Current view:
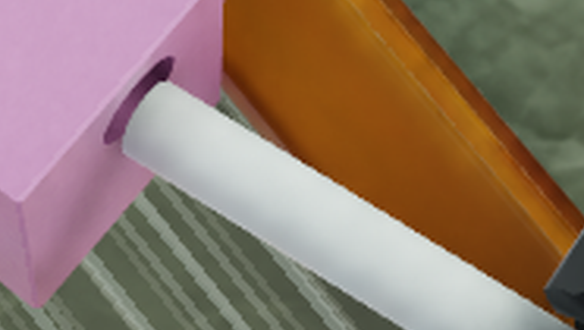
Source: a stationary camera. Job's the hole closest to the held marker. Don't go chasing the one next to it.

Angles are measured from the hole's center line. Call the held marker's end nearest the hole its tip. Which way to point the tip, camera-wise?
Toward the camera.
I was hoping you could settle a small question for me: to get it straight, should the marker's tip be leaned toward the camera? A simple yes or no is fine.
Yes
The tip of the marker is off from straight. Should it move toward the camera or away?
toward
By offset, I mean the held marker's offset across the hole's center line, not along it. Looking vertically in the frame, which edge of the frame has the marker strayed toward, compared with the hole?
The bottom edge
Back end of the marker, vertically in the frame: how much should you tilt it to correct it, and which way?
6°, down
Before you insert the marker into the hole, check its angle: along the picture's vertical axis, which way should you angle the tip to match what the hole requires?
Up
